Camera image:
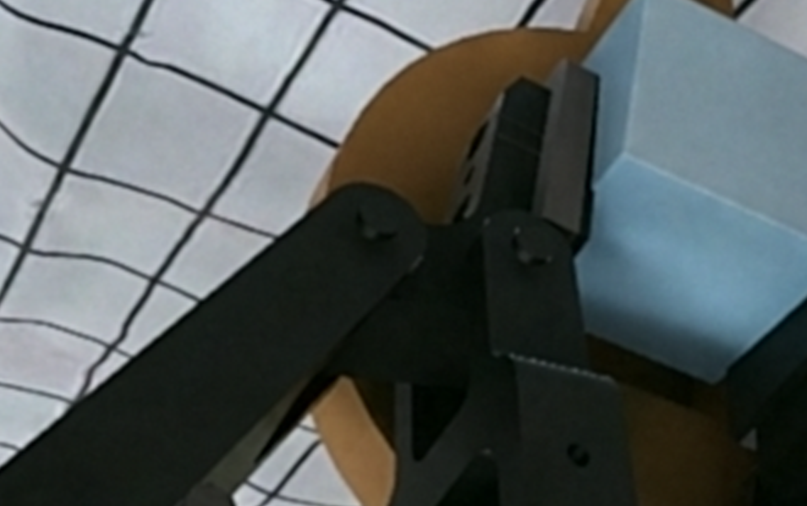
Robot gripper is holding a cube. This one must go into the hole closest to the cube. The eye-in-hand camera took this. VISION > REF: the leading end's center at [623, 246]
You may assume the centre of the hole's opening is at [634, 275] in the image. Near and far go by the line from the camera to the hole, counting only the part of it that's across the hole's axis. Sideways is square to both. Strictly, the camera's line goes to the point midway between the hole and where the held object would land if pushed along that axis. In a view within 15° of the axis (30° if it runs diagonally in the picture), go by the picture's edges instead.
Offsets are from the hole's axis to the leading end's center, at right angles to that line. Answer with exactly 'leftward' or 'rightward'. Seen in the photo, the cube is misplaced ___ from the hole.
leftward
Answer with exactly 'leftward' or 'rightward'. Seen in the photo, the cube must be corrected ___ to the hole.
rightward
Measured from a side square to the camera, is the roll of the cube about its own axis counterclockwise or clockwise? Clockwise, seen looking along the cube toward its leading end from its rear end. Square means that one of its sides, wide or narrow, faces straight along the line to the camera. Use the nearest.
Counterclockwise
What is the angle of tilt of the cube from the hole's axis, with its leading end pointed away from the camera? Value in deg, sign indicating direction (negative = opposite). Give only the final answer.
-3
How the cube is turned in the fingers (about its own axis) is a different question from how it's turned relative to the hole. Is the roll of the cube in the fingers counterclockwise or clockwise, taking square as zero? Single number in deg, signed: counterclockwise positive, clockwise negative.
1
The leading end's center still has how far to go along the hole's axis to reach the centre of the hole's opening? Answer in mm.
3.3 mm
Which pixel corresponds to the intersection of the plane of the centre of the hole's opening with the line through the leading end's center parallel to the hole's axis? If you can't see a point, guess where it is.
[613, 256]
